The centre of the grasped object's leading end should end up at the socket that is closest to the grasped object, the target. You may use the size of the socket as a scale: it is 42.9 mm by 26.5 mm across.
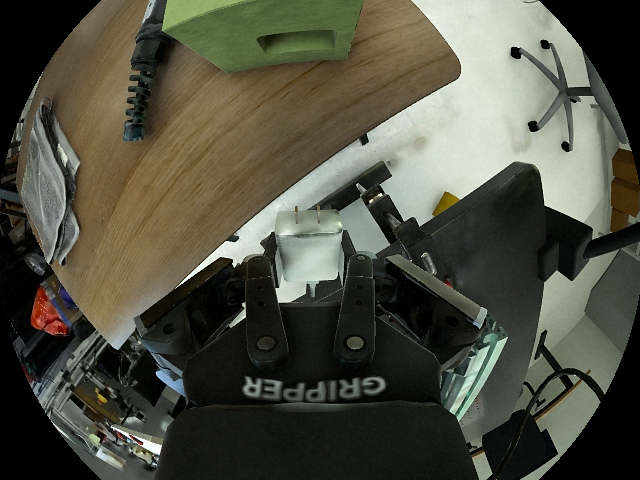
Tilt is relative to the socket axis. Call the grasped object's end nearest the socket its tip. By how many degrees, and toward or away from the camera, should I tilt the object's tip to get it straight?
23 degrees, away from the camera.

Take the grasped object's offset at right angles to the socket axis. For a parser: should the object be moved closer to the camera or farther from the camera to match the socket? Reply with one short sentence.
It should be moved farther from the camera.

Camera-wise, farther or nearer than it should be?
Nearer

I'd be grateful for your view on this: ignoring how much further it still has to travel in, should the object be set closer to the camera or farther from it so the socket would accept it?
farther
